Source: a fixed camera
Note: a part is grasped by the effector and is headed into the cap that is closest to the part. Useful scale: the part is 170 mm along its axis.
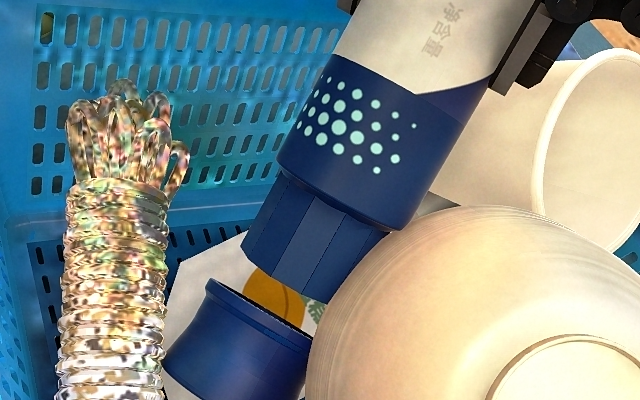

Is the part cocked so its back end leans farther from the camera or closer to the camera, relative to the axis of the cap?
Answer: Closer

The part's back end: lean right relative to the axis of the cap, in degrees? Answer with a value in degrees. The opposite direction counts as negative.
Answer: -1
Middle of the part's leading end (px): (295, 274)
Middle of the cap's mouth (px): (271, 313)
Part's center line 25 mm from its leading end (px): (331, 209)
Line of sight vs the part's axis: 77°
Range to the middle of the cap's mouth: 23.4 cm
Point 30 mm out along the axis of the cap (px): (316, 237)
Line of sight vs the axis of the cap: 88°
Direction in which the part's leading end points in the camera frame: [-0.48, 0.87, 0.12]
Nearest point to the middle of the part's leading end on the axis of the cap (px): (294, 274)
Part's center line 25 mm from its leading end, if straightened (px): (333, 210)
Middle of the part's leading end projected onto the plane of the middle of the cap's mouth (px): (271, 314)
